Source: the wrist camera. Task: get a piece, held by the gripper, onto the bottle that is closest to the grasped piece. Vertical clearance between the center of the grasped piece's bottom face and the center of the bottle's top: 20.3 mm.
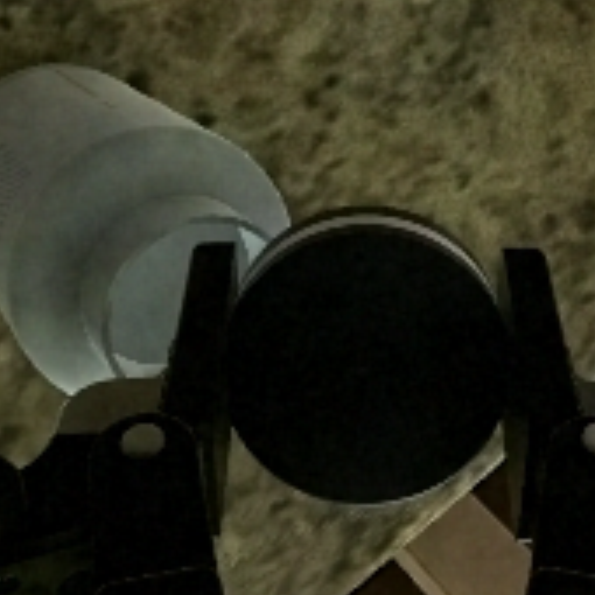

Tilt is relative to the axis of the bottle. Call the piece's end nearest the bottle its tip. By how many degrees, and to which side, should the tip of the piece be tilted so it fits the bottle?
27° to the left
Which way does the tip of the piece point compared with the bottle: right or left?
Right
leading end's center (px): (365, 334)
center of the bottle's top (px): (203, 314)
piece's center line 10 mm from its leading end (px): (366, 362)
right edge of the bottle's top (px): (296, 297)
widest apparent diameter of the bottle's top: 209 px
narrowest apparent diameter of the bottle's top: 179 px
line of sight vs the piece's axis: 22 degrees
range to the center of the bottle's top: 18.6 cm
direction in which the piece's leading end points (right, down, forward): [-0.02, -0.19, 0.98]
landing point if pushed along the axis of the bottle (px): (308, 291)
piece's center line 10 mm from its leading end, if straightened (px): (398, 358)
